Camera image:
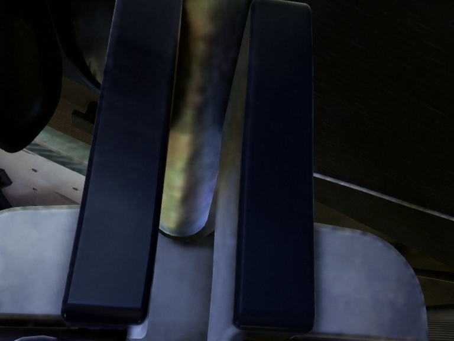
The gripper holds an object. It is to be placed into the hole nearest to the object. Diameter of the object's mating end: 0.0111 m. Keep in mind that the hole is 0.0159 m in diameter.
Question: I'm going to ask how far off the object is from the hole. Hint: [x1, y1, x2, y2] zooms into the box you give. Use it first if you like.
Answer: [0, 71, 270, 341]
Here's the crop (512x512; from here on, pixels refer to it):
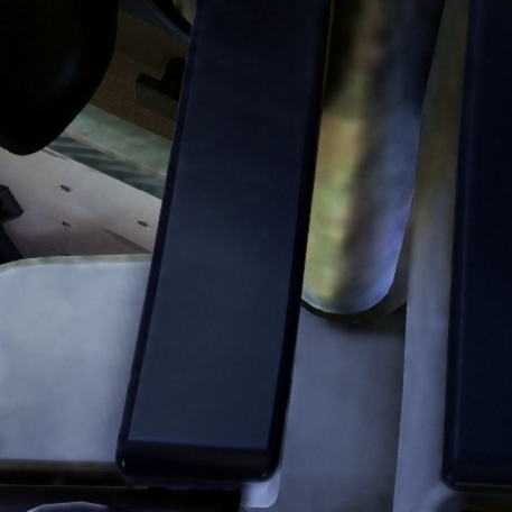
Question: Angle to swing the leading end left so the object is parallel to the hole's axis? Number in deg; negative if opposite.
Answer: -7
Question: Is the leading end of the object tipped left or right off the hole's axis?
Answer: left
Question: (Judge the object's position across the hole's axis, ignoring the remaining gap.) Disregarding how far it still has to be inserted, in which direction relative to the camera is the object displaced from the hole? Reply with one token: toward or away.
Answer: toward
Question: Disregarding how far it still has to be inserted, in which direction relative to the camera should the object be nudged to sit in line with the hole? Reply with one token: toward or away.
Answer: away
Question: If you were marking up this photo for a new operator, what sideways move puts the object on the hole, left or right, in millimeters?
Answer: Right, 1.4 mm
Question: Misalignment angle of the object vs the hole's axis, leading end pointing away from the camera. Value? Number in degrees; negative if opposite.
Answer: -2
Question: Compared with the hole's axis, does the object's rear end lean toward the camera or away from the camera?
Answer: away
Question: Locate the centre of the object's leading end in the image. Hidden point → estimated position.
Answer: (340, 273)
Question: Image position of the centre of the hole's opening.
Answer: (352, 257)
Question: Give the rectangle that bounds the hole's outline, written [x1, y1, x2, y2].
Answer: [279, 197, 424, 323]
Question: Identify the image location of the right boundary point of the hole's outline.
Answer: (424, 252)
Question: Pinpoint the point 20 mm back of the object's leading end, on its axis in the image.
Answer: (358, 155)
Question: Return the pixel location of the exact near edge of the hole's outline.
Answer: (357, 323)
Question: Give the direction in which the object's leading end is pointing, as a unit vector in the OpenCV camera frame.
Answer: [-0.16, 0.59, 0.79]
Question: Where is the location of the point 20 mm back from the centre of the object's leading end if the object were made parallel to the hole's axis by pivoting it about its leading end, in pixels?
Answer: (331, 164)
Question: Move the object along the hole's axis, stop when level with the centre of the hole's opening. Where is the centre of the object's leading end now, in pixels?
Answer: (342, 287)
